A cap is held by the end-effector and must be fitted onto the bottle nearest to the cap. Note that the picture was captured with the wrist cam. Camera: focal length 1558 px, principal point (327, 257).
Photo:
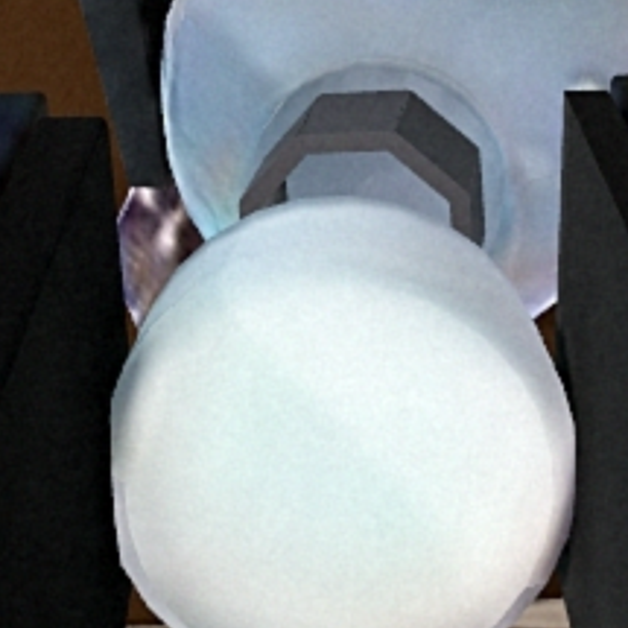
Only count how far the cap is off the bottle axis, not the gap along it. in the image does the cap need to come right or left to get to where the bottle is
left

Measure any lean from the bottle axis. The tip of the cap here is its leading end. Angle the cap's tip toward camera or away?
toward

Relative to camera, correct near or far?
Far

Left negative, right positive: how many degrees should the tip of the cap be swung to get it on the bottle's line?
5°

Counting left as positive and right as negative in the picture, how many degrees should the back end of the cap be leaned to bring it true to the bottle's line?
5°

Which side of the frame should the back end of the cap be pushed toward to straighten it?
Left
